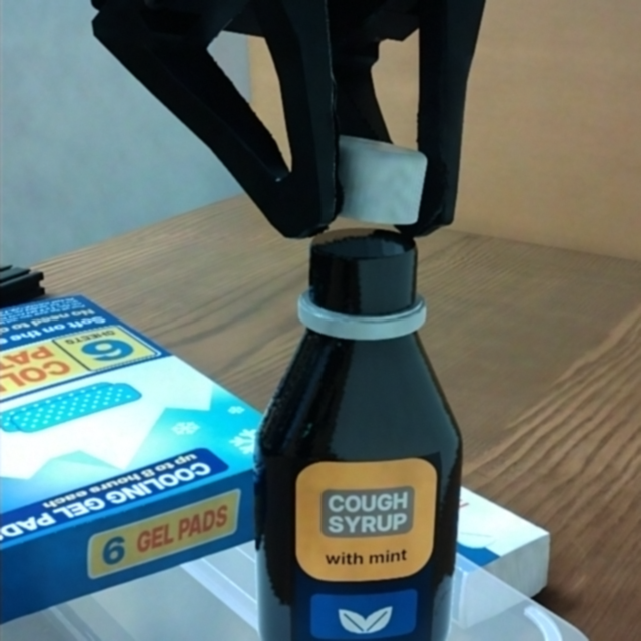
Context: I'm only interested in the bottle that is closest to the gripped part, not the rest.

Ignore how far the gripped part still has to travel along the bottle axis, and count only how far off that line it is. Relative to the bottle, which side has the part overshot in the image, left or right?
Left
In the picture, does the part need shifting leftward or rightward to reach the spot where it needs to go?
It needs shifting rightward.
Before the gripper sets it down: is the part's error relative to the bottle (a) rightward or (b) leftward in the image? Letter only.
b
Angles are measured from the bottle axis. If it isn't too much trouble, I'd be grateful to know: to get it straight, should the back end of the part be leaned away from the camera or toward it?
Toward
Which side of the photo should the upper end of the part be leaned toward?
The left.
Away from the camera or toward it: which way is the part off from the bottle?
away
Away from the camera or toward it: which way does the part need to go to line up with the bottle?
toward
